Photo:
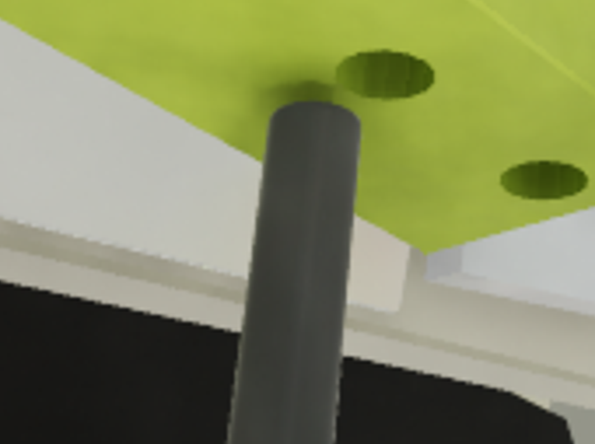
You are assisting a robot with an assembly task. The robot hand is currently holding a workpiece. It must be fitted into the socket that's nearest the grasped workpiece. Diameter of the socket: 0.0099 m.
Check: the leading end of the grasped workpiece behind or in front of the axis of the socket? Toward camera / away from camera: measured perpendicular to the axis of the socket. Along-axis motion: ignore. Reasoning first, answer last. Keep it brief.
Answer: Leading end at (316, 117), socket at (385, 75)
Gap along the axis ≈ 2.9 mm
Pushed straight in, it lands at (319, 91)
Its miss has a component of 20.5 px away from the viewer
Scale that way ≈ 4.95 px/mm
Offset = 20.5 / 4.95 = 4.1 mm
Answer: behind

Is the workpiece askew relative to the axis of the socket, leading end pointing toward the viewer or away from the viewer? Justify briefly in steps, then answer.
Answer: If it were straight, the workpiece would be seen about 62° from end-on
It's seen about 65° from end-on
Its back end leans 65 - 62 = 3° away from the viewer, so its leading end points toward the viewer
Answer: toward

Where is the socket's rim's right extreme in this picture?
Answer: (436, 79)

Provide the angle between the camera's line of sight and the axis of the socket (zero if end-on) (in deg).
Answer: 61°

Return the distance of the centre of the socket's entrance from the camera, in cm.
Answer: 15.0 cm

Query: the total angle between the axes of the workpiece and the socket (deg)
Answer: 2°
